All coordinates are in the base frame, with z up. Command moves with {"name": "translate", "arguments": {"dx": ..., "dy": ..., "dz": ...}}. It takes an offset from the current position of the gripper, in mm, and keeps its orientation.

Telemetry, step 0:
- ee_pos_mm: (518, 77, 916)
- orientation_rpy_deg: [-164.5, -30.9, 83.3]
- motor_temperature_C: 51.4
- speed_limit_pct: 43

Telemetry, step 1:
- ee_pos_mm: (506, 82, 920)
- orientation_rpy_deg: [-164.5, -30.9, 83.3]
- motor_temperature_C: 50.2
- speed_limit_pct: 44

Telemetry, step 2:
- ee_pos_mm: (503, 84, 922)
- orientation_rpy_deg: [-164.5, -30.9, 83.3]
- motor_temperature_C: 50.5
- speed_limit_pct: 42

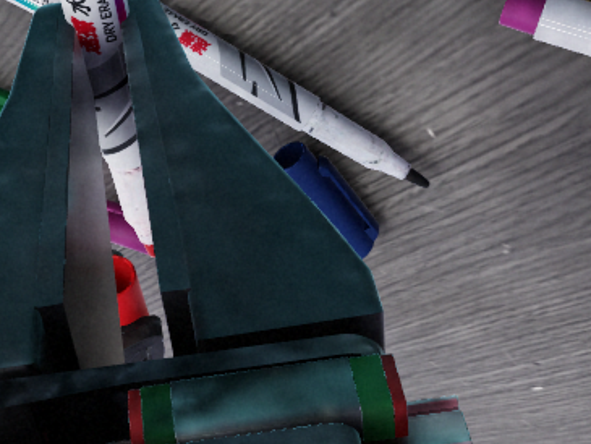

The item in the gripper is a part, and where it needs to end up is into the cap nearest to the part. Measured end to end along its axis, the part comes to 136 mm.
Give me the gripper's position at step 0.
(518, 77, 916)
